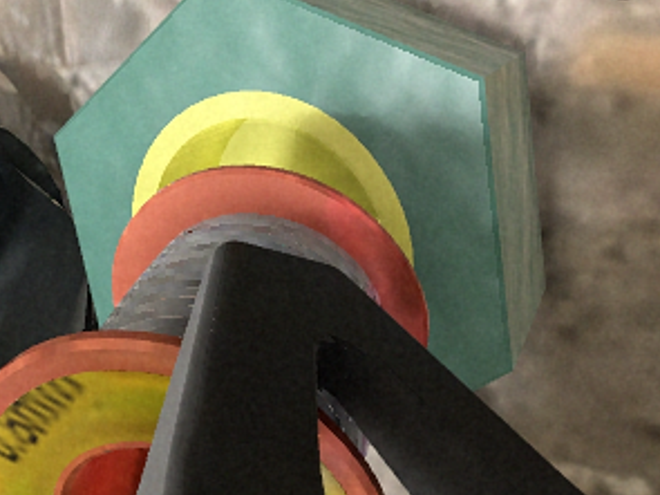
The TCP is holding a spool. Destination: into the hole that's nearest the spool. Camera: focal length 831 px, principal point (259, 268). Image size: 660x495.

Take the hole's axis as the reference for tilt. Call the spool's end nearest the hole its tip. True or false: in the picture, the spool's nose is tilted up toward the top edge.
True
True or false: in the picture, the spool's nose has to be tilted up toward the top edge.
False
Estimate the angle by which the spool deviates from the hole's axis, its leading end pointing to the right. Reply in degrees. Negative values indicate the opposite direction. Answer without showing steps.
-10.3
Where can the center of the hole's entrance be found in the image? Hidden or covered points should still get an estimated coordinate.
(262, 244)
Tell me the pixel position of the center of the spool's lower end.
(267, 309)
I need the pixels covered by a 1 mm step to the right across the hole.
4.9
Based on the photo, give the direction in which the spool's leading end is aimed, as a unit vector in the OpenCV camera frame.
[0.25, -0.49, 0.83]
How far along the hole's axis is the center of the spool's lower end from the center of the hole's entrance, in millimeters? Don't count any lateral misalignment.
32 mm
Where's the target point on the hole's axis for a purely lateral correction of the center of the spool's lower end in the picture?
(174, 305)
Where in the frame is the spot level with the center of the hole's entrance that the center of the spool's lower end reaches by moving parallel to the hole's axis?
(342, 245)
